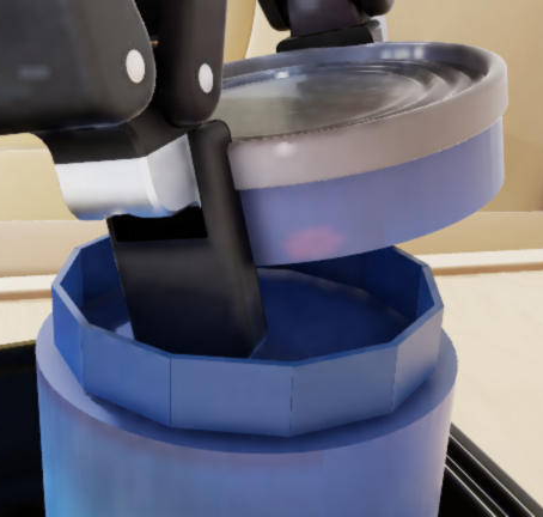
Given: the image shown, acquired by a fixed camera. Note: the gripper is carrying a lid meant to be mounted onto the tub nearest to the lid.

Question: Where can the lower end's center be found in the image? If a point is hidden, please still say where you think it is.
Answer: (296, 189)

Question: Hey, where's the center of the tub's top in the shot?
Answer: (244, 273)

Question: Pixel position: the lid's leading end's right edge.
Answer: (499, 164)

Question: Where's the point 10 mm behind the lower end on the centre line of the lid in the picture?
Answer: (290, 138)

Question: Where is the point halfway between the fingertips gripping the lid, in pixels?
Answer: (295, 296)

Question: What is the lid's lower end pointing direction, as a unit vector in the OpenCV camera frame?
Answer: [0.18, 0.92, 0.36]

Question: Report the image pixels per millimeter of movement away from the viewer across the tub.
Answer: 2.3

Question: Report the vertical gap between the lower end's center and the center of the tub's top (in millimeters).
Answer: 8.8

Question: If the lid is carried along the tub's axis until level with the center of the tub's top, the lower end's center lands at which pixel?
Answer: (293, 232)

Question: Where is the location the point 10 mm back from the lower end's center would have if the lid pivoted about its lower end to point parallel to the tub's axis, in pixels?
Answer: (299, 138)

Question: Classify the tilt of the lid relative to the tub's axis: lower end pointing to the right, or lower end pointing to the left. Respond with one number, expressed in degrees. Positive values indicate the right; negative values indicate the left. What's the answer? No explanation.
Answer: 10

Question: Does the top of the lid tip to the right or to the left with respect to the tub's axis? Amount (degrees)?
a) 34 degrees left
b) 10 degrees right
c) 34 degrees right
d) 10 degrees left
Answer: d

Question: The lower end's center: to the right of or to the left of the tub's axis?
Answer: right

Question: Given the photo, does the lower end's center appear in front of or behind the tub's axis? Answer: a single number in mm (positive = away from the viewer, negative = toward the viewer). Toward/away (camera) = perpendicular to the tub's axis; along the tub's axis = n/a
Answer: 21.7

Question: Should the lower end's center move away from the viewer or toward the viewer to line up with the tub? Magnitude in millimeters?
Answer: 21.7 mm toward

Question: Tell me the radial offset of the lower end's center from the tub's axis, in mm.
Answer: 23.3

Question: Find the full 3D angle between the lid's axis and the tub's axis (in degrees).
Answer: 10
